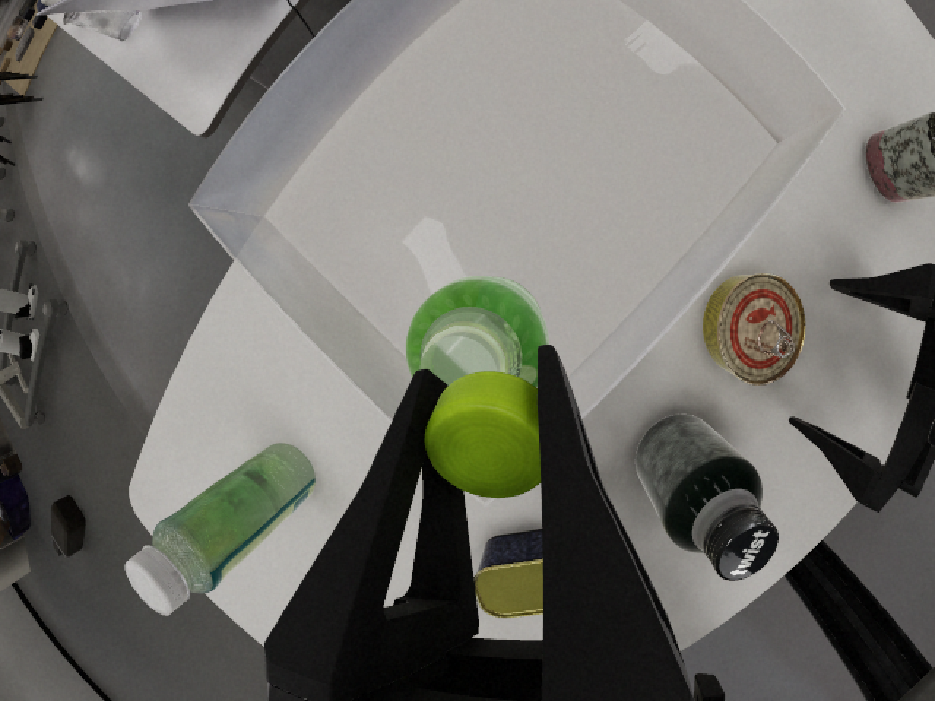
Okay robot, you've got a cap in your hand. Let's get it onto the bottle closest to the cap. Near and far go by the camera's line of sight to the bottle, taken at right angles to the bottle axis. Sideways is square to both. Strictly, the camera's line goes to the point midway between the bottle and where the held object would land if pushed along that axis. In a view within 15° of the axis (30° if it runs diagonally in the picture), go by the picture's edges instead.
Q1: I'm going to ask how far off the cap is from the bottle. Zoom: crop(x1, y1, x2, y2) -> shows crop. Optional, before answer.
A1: crop(340, 260, 630, 550)
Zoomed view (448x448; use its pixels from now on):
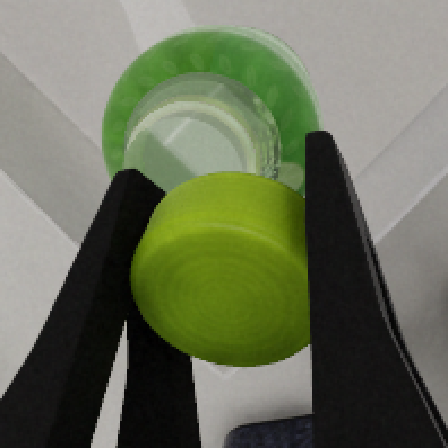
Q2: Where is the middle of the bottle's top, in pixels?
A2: [181, 178]
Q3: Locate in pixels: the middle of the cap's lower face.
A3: [240, 253]
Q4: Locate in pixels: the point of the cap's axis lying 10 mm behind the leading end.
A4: [227, 295]
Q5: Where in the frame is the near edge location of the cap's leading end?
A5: [280, 181]
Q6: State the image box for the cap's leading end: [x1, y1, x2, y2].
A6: [148, 171, 336, 322]
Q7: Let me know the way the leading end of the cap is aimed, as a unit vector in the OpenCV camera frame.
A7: [0.24, -0.46, 0.86]
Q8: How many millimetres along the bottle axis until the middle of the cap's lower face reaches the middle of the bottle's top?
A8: 31.4 mm
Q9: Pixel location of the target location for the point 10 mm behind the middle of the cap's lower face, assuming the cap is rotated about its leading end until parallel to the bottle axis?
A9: [234, 277]
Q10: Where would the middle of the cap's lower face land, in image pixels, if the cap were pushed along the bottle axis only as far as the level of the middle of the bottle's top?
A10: [252, 200]
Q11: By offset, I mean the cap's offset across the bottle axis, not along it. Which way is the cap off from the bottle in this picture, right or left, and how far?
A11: Right, 15.3 mm
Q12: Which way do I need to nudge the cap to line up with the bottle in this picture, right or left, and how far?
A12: Left, 15.3 mm
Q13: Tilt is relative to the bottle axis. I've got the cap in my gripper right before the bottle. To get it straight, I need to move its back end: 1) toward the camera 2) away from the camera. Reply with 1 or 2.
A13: 1
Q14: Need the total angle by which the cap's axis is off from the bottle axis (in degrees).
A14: 19
